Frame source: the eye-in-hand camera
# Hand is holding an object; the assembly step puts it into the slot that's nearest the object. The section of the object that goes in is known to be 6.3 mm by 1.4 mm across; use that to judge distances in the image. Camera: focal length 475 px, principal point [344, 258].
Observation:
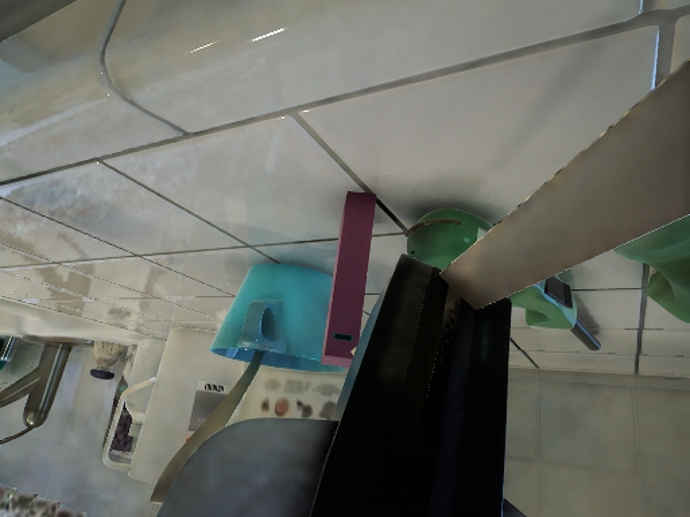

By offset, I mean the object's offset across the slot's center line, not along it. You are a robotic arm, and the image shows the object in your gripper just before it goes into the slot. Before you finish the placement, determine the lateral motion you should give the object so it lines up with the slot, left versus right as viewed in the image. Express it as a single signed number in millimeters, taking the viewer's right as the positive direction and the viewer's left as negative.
-4.9 mm

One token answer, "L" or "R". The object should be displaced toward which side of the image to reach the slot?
L

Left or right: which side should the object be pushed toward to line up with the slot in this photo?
left

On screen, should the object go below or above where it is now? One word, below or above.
above

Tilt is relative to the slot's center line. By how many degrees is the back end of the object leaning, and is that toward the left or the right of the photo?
2°, toward the left.

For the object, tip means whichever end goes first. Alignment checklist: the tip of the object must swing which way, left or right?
left

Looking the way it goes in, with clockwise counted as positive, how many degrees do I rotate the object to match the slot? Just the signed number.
-40

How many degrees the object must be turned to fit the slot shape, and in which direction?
40° counterclockwise

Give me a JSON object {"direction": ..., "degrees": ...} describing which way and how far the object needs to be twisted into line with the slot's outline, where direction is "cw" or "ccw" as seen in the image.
{"direction": "ccw", "degrees": 40}

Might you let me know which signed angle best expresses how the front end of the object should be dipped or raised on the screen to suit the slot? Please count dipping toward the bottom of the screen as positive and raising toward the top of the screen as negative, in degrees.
+3°
